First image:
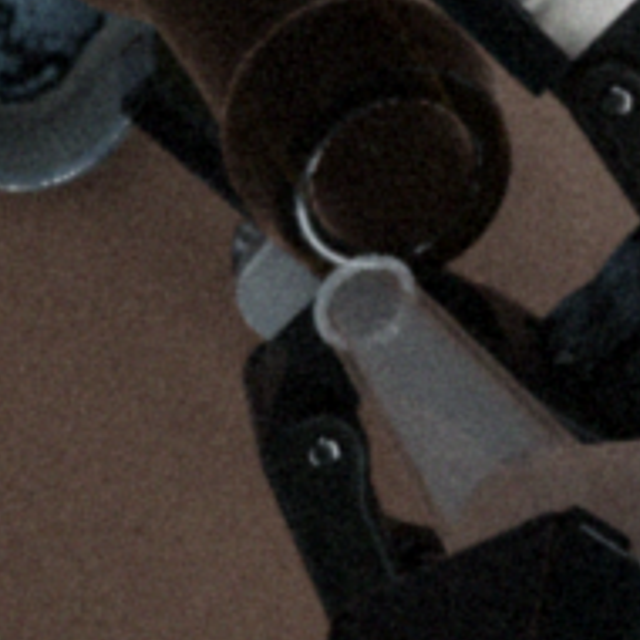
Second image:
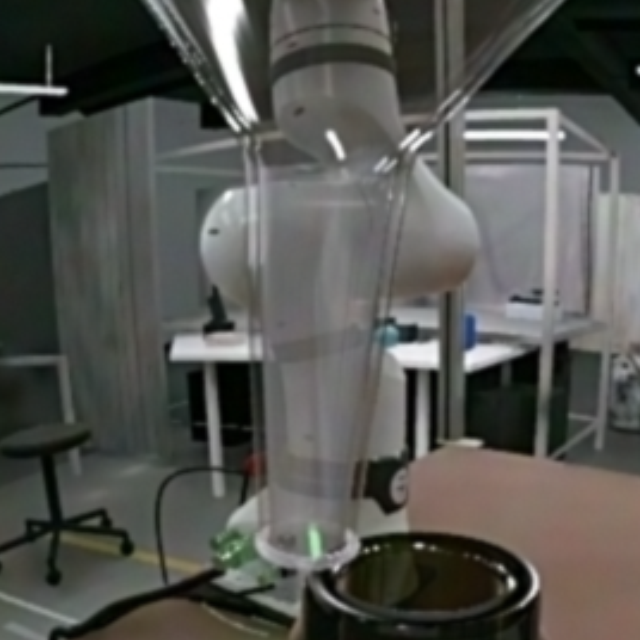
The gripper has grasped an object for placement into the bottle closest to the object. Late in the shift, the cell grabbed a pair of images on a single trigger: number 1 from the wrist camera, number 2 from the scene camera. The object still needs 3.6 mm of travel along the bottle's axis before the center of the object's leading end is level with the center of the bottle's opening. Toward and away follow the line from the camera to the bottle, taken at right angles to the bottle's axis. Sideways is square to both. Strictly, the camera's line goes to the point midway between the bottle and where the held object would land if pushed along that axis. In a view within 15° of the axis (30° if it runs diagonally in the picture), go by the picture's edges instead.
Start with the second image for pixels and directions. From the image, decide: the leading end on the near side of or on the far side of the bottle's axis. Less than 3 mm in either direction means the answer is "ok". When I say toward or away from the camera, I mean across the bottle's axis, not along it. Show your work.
The second image: leading end at (307, 549), bottle at (422, 573)
The first image: leading end at (362, 299), bottle at (397, 181)
Let g be the gap along the axis, d the offset away from the second image's camera, and s the offset to the right in the second image
s ≈ -13.7 mm
In the second image it looks 2.6 mm out along the axis: 0.91 g + 0.4 d + 0.03 s = 2.6
In the first image it looks 9.3 mm out along the axis: 0.58 g - 0.65 d - 0.5 s = 9.3
Solving: g = 3.6 mm, d = -0.6 mm
Answer: ok
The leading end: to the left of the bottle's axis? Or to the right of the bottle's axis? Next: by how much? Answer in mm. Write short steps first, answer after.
Leading end at (307, 549), bottle at (422, 573)
Gap along the axis ≈ 3.6 mm
Pushed straight in, it lands at (308, 577)
Its miss has a component of 114.3 px left
Scale that way ≈ 8.37 px/mm
Offset = 114.3 / 8.37 = 13.7 mm
Answer: 13.7 mm left
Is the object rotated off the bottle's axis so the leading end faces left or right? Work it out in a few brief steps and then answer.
Leading end at (307, 549)
50 mm back along its center line: (331, 103)
If it were straight, that would be at (294, 107)
The difference has a component of 39.0 px right
At about 9.92 px/mm, that's 39.0 / 9.92 = 3.9 mm
Its back end leans asin(3.9 / 50) = 4° that way, so its leading end points left
Answer: Left
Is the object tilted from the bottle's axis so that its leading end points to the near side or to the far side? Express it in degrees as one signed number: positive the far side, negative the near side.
3
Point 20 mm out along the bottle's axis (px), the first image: (455, 275)
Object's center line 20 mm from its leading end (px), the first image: (432, 390)
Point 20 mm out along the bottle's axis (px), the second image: (425, 409)
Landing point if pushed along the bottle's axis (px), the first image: (353, 283)
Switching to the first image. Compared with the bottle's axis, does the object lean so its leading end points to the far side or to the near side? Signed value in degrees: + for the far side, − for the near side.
1
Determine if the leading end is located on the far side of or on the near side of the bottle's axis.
Far side
